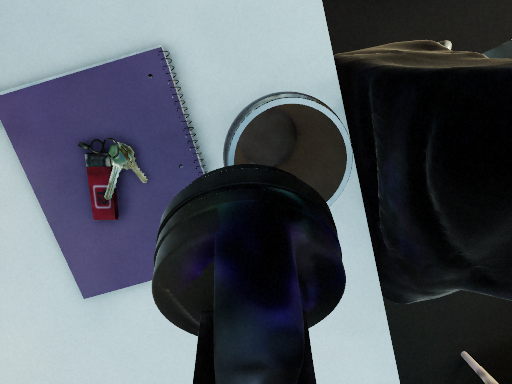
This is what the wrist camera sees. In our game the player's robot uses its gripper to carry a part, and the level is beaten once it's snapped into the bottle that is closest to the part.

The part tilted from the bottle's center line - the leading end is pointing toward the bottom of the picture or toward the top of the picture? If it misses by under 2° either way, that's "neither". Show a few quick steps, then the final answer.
Leading end at (247, 225)
50 mm back along its center line: (251, 326)
If it were straight, that would be at (249, 278)
The difference has a component of 56.0 px toward the bottom of the picture
At about 2.65 px/mm, that's 56.0 / 2.65 = 21.1 mm
Its tail end leans asin(21.1 / 50) = 25° that way, so its leading end points toward the top of the picture
Final answer: up
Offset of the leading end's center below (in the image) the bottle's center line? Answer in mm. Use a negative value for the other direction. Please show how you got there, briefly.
Leading end at (247, 225), bottle at (290, 162)
Gap along the axis ≈ 55.4 mm
Pushed straight in, it lands at (245, 195)
Its miss has a component of 33.0 px toward the bottom of the picture
Scale that way ≈ 1.57 px/mm
Offset = 33.0 / 1.57 = 21.0 mm
Final answer: +21.0
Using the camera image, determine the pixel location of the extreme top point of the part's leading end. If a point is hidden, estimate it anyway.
(247, 163)
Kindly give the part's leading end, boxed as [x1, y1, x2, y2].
[171, 164, 320, 271]
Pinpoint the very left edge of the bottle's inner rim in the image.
(233, 162)
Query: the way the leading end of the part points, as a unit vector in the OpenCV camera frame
[-0.05, -0.63, 0.77]
